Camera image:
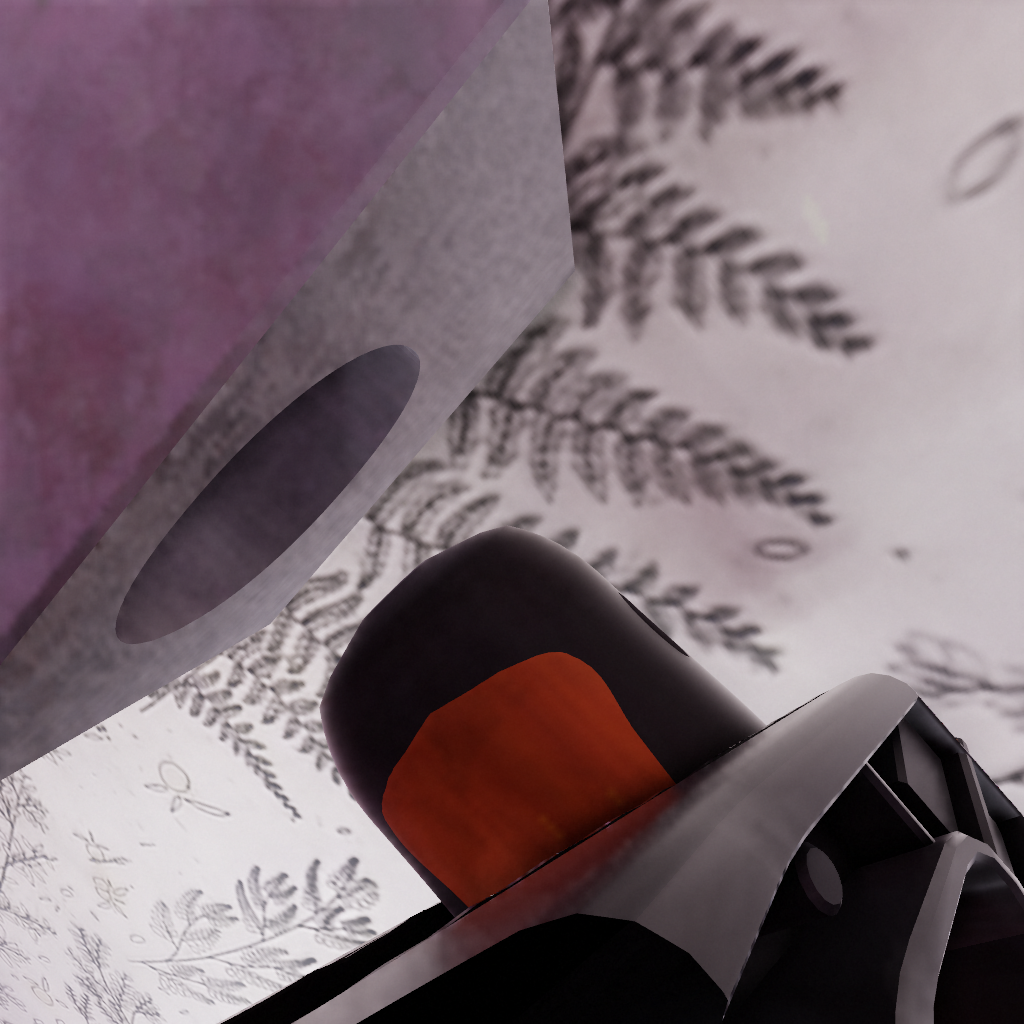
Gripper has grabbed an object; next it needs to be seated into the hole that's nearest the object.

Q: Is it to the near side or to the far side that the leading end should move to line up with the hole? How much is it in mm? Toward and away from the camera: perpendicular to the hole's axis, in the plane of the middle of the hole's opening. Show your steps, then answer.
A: Leading end at (394, 590), hole at (286, 495)
Gap along the axis ≈ 9.6 mm
Pushed straight in, it lands at (292, 497)
Its miss has a component of 6.0 px to the far side
Scale that way ≈ 3.56 px/mm
Offset = 6.0 / 3.56 = 1.7 mm
=> 1.7 mm to the near side
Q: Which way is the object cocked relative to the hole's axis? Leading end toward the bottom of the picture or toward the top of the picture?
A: Up
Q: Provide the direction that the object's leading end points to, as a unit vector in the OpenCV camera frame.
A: [-0.70, -0.71, 0.01]
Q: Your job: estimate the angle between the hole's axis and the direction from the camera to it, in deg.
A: 76
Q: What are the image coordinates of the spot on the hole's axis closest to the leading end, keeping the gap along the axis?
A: (391, 591)
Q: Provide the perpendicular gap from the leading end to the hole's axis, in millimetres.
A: 1.7
